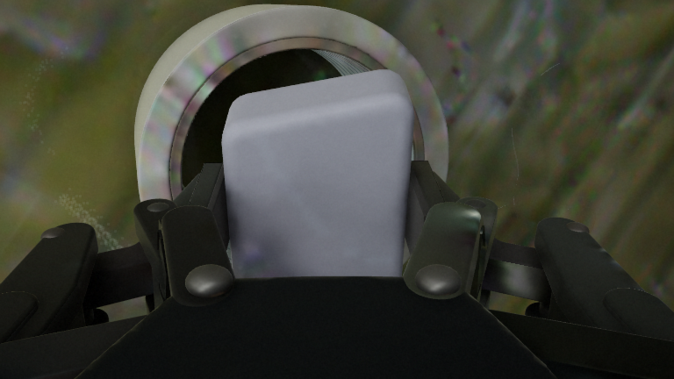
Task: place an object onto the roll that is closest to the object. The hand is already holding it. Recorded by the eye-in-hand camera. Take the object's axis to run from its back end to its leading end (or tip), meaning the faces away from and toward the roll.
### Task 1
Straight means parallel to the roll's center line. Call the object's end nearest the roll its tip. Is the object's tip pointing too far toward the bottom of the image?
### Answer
No

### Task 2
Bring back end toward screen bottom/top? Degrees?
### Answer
Toward screen top, 13.5°

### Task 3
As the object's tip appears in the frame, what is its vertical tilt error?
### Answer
Tip tilted up

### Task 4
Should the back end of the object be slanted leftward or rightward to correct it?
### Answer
It should be slanted rightward.

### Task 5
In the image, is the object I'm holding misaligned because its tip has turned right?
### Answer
Yes

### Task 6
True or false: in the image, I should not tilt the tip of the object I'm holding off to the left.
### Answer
False

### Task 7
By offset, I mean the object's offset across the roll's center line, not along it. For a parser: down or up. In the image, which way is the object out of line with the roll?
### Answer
down

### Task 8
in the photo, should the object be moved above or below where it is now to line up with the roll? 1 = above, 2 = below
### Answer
1
